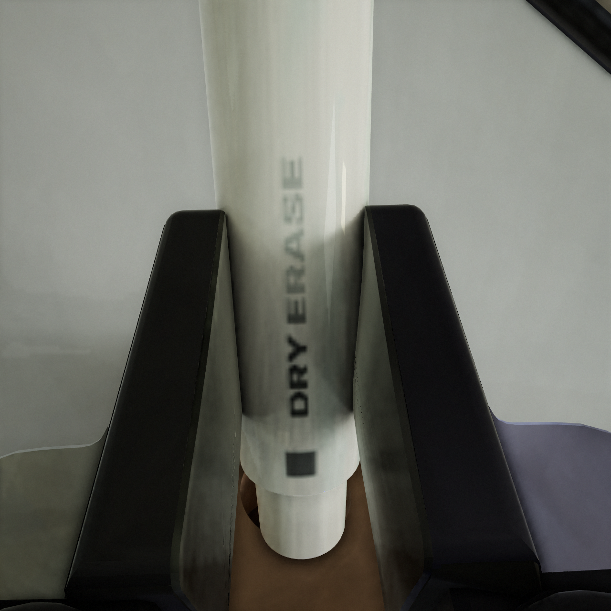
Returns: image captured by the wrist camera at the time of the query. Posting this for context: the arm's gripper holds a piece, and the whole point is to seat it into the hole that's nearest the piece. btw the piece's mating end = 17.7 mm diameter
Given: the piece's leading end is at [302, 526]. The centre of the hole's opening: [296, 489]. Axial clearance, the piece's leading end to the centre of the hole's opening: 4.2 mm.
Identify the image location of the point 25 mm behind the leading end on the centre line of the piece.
[298, 386]

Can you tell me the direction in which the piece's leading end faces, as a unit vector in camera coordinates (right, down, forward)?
[0.02, 0.94, 0.34]

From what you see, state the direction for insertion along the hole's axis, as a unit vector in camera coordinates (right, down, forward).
[-0.13, 0.85, 0.51]

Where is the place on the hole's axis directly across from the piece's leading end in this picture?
[299, 473]

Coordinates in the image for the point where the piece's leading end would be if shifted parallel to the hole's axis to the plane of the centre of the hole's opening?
[299, 541]

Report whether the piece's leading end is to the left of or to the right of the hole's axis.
right

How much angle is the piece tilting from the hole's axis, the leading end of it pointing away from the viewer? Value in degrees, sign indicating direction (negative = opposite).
-9

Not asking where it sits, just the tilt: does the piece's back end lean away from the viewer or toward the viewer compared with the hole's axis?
away

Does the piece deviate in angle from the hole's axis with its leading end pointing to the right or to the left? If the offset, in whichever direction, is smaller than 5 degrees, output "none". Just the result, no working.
right

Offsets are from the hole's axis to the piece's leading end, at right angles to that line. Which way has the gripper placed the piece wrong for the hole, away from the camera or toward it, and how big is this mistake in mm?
Toward the camera, 10 mm.

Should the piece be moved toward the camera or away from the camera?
away from the camera

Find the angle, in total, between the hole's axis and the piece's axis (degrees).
14
